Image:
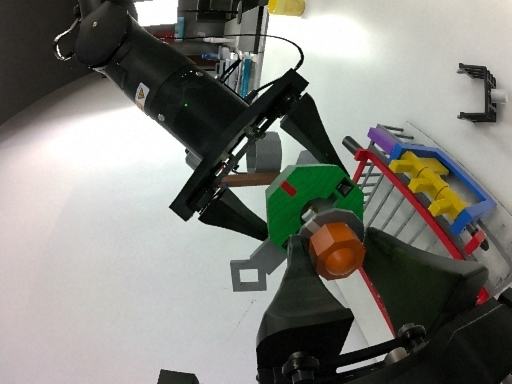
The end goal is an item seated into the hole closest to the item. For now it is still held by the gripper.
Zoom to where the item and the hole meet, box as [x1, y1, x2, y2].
[250, 170, 380, 300]
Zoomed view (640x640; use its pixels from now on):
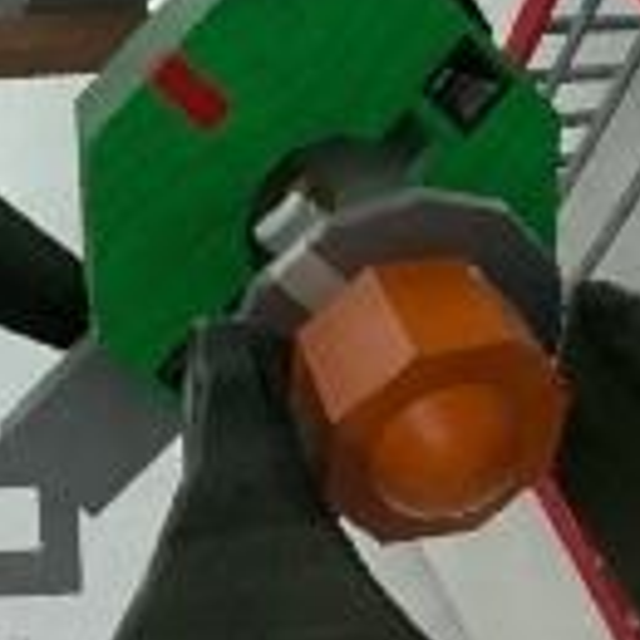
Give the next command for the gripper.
Tilt the item's tail end 15° up in the image, pivoting on its leading end. Shift the item 4.0 mm up in the image. Then push it straight in.
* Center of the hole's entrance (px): (338, 229)
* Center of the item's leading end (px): (364, 284)
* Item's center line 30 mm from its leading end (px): (443, 438)
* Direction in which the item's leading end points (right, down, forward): [-0.03, -0.40, 0.92]
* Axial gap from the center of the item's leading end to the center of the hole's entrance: 12.4 mm
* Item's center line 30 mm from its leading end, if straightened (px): (449, 371)
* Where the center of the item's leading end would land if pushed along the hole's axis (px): (338, 258)
